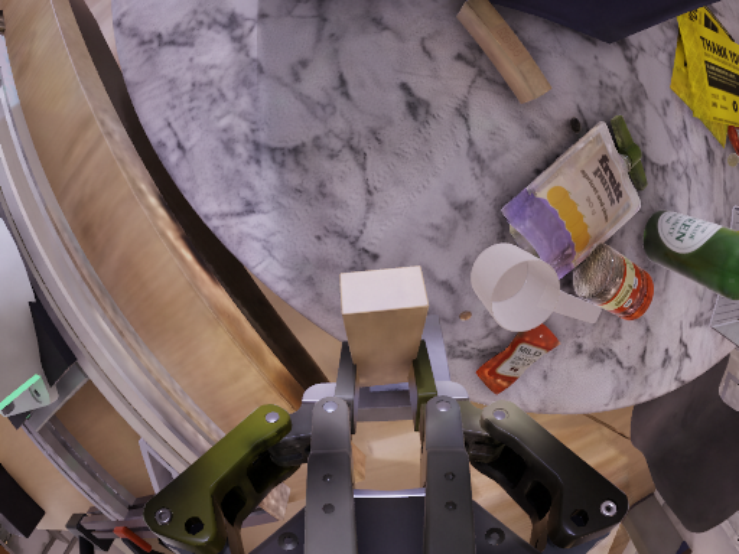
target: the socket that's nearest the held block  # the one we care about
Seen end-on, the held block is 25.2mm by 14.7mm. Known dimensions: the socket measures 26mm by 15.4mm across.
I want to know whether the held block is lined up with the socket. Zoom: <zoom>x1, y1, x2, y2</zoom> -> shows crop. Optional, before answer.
<zoom>250, 180, 490, 420</zoom>
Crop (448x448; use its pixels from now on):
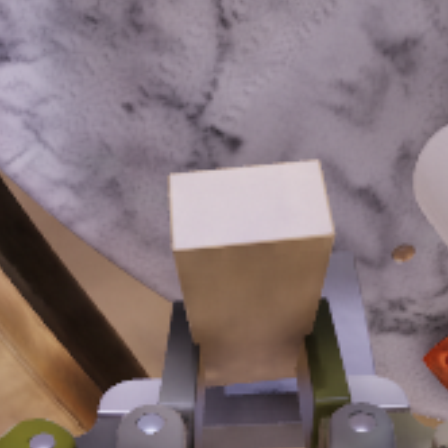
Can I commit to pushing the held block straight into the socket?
Not yet. Swing the held block's back end 12 degrees further from the camera, pivoting on its leading end. Roll it 4 degrees clockwise, as seen from its back end. Move the held block 5 mm to the right and 2 mm further from the camera. Then slide it straight in.
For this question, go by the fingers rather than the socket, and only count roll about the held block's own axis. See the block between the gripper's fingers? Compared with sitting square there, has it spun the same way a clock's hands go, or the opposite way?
It has spun the opposite way to a clock's hands, by 5°.
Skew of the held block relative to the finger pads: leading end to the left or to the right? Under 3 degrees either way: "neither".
neither
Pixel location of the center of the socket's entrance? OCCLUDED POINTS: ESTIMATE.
[269, 368]
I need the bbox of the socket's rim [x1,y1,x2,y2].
[222, 342, 319, 395]
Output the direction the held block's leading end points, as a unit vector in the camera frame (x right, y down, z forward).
[0.04, 0.57, 0.82]
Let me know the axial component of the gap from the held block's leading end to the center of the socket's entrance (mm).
10 mm
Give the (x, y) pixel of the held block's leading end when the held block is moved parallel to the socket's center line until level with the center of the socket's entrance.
[250, 374]
